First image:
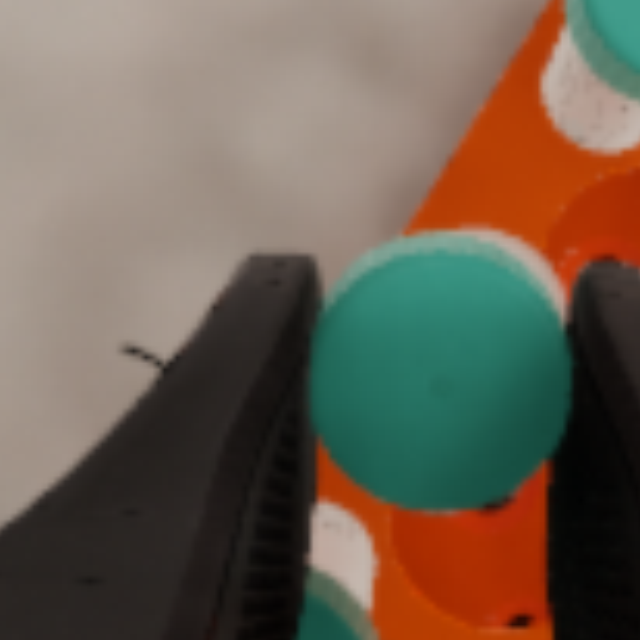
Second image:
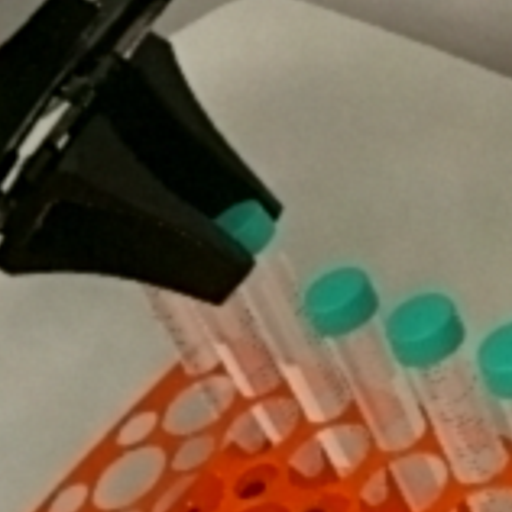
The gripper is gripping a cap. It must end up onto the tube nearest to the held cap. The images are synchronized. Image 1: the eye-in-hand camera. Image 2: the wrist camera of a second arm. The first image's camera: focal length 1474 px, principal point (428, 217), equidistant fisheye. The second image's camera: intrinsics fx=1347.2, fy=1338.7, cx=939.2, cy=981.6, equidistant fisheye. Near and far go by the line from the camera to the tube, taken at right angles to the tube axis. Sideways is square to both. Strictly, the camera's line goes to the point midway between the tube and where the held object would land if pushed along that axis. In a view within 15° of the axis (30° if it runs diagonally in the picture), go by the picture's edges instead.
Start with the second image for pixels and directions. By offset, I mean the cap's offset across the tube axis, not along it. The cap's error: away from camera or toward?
Away from the camera.
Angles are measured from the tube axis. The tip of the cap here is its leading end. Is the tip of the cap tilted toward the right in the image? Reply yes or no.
yes
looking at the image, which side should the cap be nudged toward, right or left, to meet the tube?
right
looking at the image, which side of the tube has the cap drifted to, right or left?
left
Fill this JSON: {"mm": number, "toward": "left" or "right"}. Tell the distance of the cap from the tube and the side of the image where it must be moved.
{"mm": 1.0, "toward": "right"}
